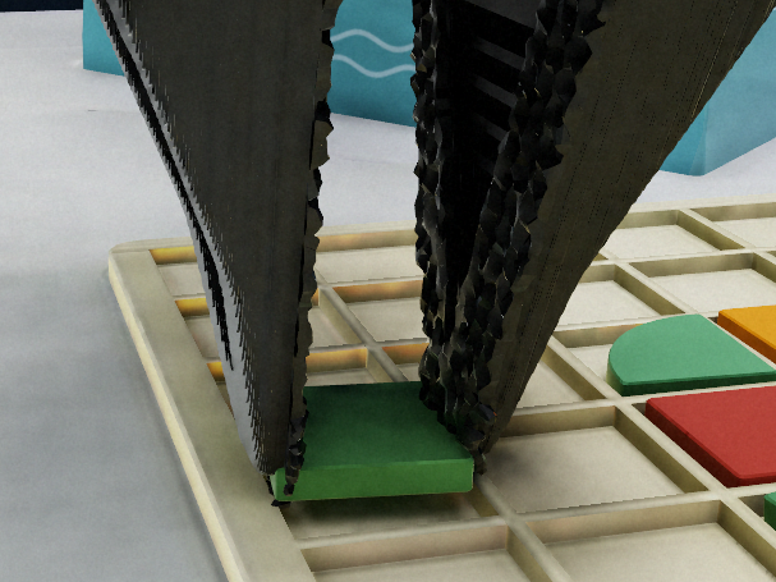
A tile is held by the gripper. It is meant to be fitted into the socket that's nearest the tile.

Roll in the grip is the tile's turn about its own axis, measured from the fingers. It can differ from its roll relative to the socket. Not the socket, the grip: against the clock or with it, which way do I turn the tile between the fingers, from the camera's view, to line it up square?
against

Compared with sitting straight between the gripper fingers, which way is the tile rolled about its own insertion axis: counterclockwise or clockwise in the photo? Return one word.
clockwise

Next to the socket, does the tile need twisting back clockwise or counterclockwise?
counterclockwise

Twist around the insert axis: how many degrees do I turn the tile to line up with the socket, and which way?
7°, counterclockwise

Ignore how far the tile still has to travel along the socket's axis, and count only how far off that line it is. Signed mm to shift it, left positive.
-1 mm

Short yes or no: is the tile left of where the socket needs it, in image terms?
Yes

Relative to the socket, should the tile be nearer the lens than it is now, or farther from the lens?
Nearer

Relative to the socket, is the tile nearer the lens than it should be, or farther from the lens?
Farther

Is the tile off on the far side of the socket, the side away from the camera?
Yes
